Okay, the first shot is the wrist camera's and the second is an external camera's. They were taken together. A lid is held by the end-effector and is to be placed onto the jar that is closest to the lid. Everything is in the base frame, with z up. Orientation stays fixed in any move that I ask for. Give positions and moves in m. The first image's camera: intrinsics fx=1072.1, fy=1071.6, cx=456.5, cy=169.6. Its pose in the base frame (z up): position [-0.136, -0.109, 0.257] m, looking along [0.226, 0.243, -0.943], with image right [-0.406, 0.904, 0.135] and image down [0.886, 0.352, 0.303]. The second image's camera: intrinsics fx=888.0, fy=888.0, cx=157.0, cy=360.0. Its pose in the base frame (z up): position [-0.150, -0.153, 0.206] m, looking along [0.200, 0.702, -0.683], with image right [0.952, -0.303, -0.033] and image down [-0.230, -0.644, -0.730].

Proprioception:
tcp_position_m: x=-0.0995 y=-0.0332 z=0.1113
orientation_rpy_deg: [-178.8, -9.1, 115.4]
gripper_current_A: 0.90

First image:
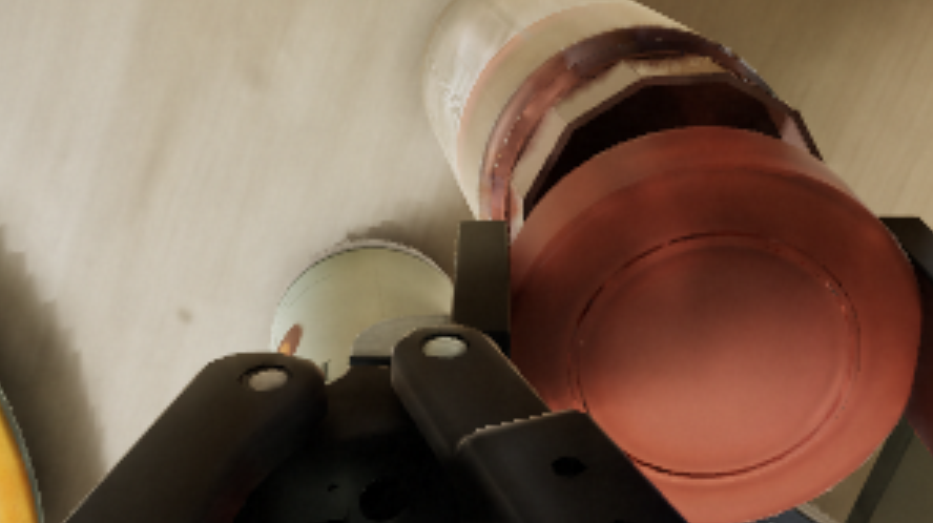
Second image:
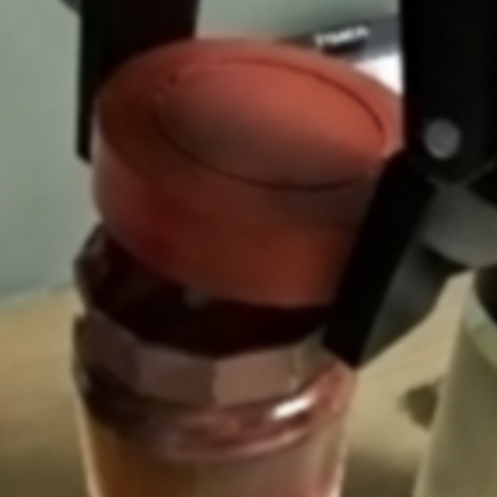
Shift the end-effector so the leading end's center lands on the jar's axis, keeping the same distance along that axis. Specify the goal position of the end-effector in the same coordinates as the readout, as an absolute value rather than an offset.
x=-0.1072 y=-0.0346 z=0.1113
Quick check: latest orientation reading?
[-178.8, -9.1, 115.4]
